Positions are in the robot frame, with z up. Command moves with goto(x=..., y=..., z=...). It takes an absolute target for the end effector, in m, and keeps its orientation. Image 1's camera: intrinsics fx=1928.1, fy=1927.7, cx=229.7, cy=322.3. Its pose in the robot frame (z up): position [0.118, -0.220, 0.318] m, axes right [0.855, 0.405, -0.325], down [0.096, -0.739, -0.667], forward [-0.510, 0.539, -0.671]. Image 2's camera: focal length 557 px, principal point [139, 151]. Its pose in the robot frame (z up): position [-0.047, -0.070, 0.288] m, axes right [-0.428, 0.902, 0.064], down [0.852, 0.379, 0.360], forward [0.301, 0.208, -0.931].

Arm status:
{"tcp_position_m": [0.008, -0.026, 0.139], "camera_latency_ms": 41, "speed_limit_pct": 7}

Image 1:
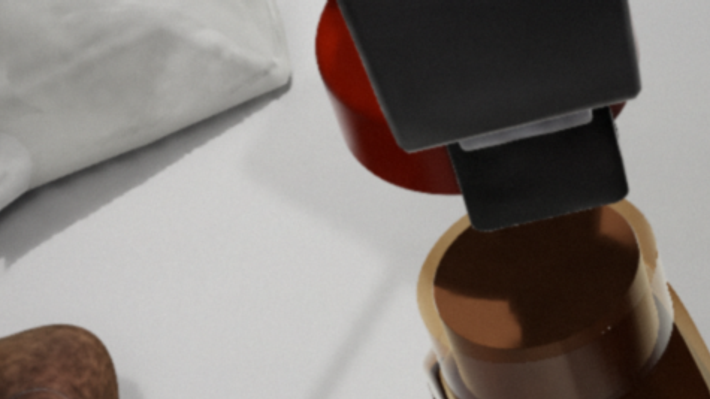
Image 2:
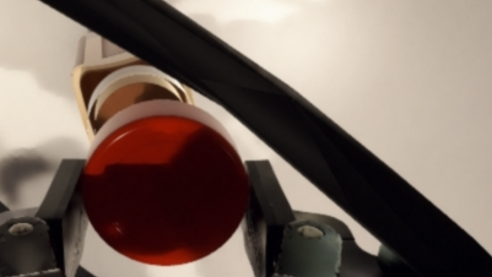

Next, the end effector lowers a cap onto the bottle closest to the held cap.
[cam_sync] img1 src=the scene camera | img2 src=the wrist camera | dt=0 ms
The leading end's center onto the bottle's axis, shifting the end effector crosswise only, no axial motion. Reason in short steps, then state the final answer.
Now at [0.008, -0.026, 0.139]
Move by [0.000, -0.004, 0.000]
x: 0.008 + 0.000 = 0.008
y: -0.026 - 0.004 = -0.030
z: 0.139 + 0.000 = 0.139
Final answer: goto(x=0.008, y=-0.030, z=0.139)
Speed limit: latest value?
7%
